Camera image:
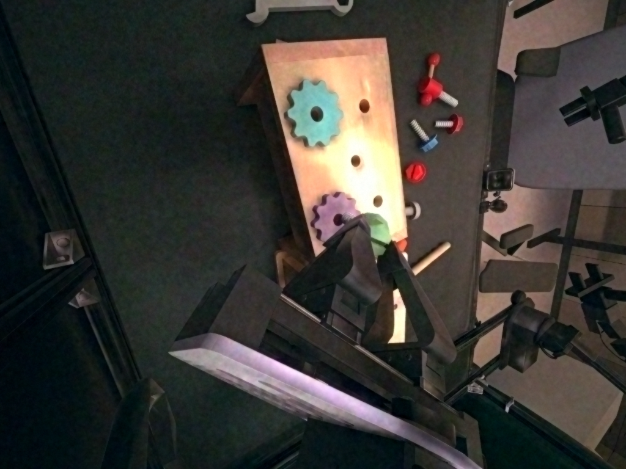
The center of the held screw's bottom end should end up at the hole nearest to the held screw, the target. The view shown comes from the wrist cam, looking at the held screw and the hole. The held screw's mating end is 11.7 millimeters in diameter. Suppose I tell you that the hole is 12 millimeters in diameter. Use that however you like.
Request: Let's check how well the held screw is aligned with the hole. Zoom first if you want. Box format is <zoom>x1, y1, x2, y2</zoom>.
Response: <zoom>300, 180, 400, 280</zoom>
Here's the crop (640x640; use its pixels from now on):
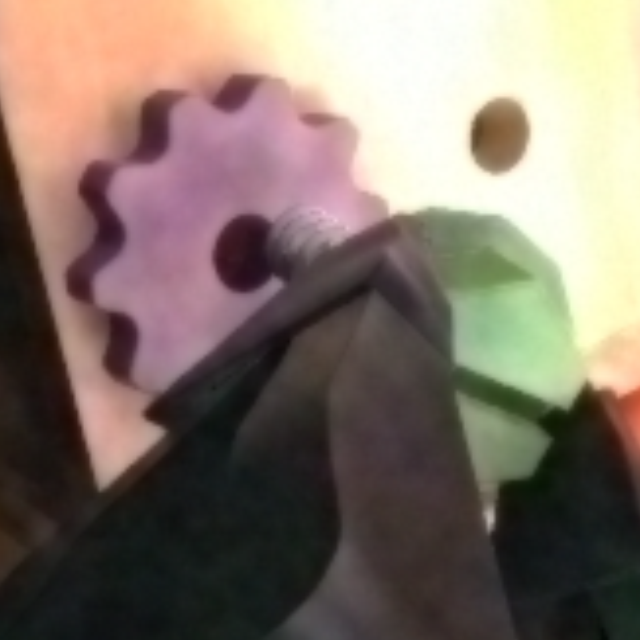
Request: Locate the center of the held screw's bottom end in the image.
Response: (298,238)
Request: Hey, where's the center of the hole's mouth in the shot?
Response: (247,253)
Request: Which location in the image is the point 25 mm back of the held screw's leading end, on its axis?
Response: (362,292)
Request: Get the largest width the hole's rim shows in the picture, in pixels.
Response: 79
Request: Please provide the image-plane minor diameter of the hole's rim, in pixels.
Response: 65
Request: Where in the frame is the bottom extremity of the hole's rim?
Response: (237,292)
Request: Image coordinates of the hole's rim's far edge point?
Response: (279,261)
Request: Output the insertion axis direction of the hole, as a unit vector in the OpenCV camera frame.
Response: [-0.46, -0.19, 0.87]
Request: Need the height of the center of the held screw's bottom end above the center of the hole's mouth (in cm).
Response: 1.23
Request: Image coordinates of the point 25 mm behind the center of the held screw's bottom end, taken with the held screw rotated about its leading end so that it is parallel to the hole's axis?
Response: (410,264)
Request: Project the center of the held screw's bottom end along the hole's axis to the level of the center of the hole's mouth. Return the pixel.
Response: (251,228)
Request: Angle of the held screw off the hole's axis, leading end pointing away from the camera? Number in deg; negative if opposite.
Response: +13
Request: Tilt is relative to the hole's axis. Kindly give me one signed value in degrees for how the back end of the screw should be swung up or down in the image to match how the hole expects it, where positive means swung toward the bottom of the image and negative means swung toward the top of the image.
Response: -11°
